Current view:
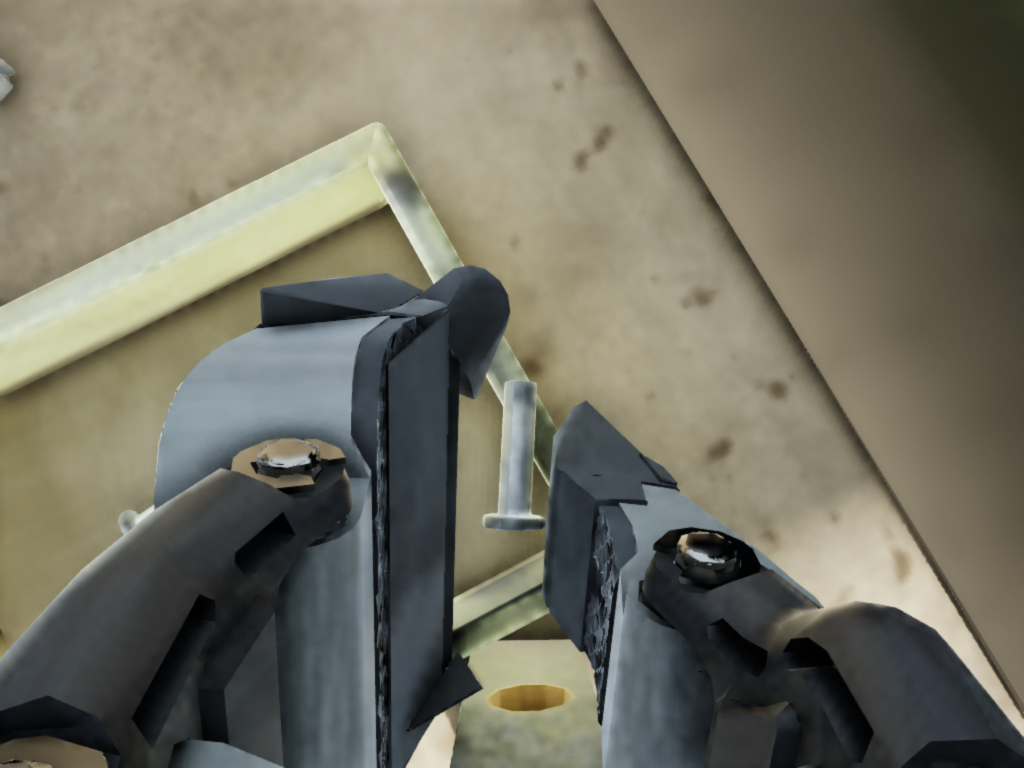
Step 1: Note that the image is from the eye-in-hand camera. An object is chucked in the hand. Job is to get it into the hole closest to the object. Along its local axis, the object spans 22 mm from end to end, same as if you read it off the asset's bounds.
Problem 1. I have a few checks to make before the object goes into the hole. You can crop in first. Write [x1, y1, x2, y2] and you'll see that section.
[300, 208, 860, 768]
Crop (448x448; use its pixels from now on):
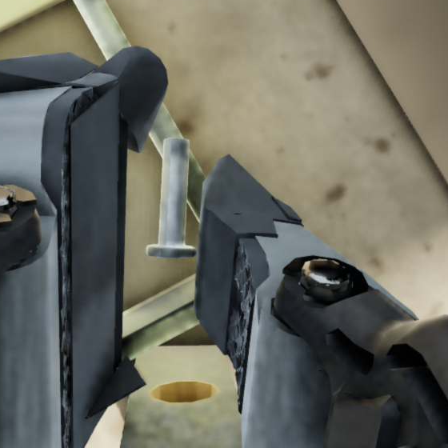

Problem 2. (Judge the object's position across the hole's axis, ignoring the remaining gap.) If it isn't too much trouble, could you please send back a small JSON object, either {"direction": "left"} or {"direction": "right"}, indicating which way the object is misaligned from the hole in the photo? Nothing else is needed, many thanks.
{"direction": "left"}

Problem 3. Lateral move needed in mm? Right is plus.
2.0 mm

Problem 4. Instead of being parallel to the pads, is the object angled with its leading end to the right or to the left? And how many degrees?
1° left
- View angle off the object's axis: 84°

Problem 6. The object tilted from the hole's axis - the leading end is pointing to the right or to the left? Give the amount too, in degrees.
4° left

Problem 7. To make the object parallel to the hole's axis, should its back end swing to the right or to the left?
Left
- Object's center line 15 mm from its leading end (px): (174, 177)

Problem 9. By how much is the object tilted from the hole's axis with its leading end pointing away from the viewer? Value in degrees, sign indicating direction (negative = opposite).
0
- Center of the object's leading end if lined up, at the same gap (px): (181, 255)
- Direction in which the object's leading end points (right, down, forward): [-0.05, 1.00, -0.07]
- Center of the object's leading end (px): (170, 255)
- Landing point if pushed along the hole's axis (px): (172, 392)
